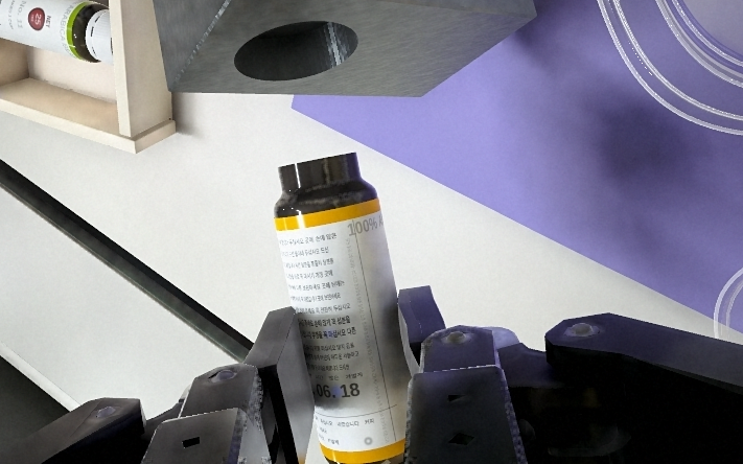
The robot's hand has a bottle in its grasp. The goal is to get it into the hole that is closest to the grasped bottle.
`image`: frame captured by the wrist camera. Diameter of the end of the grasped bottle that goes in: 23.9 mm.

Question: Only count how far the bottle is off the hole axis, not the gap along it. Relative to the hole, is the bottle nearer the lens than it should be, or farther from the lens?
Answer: Farther

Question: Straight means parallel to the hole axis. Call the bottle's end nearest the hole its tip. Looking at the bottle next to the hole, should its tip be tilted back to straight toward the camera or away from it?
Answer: Its tip should be tilted back away from the camera.

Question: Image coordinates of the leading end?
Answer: [316, 159]

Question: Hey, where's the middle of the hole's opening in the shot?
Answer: [296, 53]

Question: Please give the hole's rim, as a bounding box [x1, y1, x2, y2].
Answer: [234, 21, 358, 80]

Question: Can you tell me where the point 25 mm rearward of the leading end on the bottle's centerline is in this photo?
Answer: [338, 267]

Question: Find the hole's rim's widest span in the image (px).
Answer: 126

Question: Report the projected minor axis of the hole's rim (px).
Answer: 55

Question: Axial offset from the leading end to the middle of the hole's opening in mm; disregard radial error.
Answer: 20 mm

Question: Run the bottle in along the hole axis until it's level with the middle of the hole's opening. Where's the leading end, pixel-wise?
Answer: [299, 78]

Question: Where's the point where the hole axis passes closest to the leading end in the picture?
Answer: [315, 142]

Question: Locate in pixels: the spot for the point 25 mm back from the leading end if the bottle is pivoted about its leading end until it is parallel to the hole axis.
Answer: [339, 267]
